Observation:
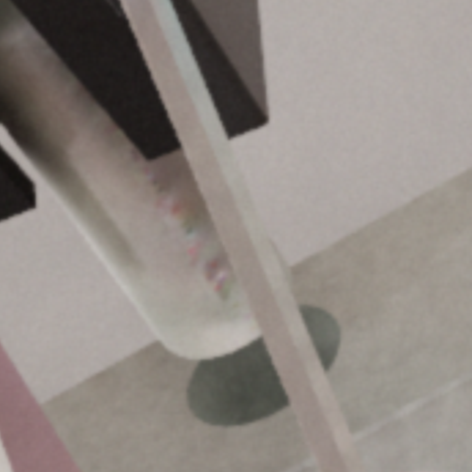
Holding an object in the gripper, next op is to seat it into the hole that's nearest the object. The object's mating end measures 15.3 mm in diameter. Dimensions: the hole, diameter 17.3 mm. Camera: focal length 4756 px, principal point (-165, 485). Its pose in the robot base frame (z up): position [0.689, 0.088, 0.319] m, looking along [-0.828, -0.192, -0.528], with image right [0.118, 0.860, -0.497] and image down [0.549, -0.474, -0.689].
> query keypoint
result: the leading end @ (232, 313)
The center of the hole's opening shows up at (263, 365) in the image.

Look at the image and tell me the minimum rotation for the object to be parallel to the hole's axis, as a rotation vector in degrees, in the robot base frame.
[-1, -5, 0]
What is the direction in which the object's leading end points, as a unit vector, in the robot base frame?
[-0.08, 0.01, -1.00]
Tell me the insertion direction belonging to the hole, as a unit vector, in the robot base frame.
[0.00, 0.00, -1.00]
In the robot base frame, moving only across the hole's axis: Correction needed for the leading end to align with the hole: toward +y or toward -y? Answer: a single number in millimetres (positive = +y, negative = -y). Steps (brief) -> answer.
Move to the right ≈ -0.2 mm, along [-0.12, 0.99, 0.00]
Move further from the camera ≈ 0.3 mm, along [-0.99, -0.12, 0.00]
y: -0.2 × 0.99 + 0.3 × -0.12 = -0.2 mm
Answer: -0.2
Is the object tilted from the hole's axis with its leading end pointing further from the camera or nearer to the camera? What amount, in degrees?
4° further
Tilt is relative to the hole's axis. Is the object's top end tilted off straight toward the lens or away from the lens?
Toward the lens, 4 degrees.
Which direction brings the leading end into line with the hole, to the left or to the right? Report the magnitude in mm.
0.2 mm left
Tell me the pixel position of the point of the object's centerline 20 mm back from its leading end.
(140, 178)
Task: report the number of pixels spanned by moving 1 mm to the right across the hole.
9.9
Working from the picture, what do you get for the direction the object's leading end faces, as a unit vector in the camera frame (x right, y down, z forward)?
[0.50, 0.64, 0.59]
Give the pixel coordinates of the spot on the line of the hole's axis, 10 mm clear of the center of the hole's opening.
(218, 295)
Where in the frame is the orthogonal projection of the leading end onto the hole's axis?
(229, 313)
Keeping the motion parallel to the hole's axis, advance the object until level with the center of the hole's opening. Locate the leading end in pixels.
(265, 365)
